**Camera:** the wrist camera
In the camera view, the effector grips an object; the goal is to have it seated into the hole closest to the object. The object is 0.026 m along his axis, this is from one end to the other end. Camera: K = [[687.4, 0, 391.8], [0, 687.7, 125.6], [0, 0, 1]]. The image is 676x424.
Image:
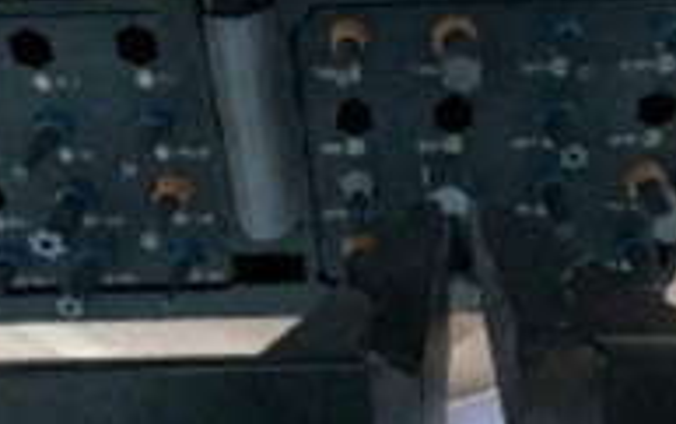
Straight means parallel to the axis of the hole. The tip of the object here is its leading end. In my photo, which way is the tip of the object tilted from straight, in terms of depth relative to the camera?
Toward the camera
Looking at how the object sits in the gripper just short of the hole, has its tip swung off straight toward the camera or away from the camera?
Its tip has swung 4.2° toward the camera.
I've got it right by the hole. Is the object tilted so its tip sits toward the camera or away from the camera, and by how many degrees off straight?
Tip toward the camera, 4.2°
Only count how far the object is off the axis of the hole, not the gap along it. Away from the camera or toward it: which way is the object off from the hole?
away
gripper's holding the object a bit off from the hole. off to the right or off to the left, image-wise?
to the left
